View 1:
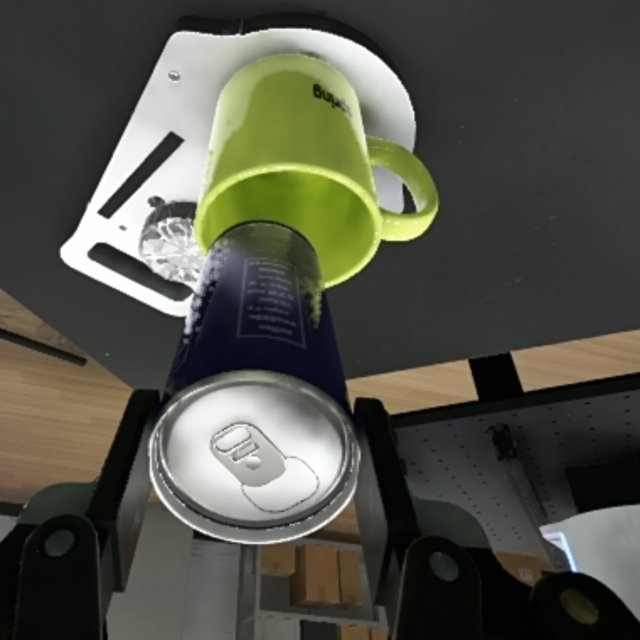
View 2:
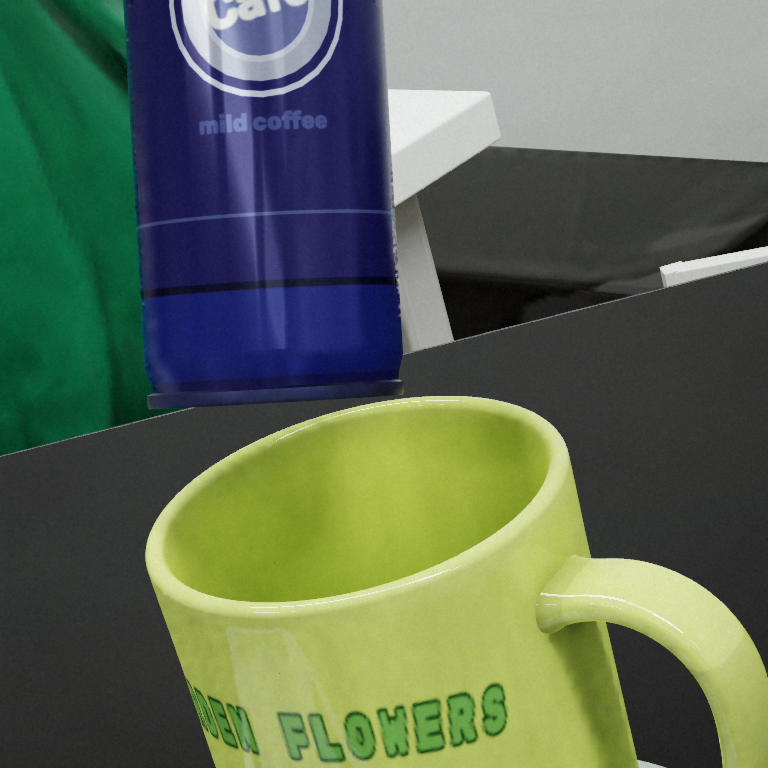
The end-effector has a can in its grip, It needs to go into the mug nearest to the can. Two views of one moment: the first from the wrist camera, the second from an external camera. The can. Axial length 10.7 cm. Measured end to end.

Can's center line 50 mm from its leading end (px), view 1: (258,336)
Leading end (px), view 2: (276,401)
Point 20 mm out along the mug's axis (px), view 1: (287,272)
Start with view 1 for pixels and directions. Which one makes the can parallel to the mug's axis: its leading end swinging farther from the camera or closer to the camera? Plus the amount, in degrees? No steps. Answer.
Closer, 25.8 deg
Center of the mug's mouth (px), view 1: (287,238)
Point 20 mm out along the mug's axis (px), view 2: (328,403)
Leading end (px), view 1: (261,273)
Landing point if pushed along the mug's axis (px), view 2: (303,496)
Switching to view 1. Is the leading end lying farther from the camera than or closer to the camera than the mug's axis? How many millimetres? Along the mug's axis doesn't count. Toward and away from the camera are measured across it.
Closer, 0.3 mm
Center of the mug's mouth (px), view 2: (353,494)
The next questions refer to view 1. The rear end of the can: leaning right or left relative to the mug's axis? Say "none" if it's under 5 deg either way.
none
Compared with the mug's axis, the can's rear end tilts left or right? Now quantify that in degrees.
Right, 0.9 deg
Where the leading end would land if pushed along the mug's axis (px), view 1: (263,237)
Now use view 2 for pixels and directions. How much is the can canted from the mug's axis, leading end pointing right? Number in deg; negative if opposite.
-12.7
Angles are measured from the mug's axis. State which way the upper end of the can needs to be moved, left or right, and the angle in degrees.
Left, 12.7 degrees
